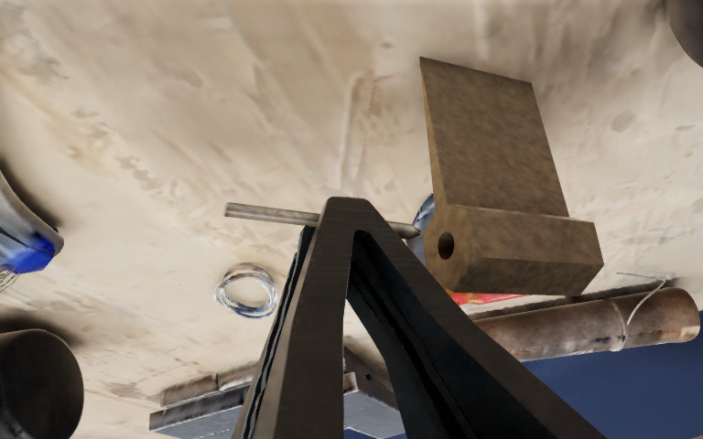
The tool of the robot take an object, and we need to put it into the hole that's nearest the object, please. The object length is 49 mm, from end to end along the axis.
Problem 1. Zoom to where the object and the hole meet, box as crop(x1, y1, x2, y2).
crop(350, 160, 470, 280)
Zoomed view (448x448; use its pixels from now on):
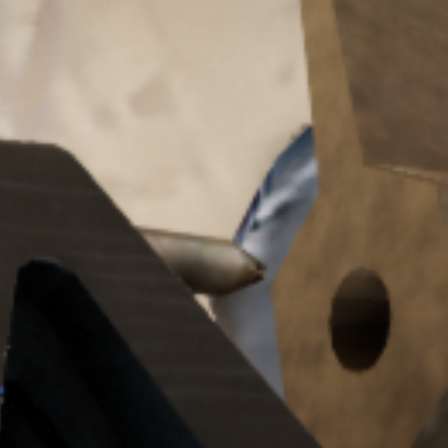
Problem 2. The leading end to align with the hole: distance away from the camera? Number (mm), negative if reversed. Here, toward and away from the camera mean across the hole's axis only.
1.7
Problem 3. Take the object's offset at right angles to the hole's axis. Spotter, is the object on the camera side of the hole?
Yes
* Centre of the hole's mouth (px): (359, 320)
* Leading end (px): (261, 272)
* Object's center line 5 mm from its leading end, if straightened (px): (197, 267)
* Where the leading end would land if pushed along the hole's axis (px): (376, 281)
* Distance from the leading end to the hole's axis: 3.2 mm
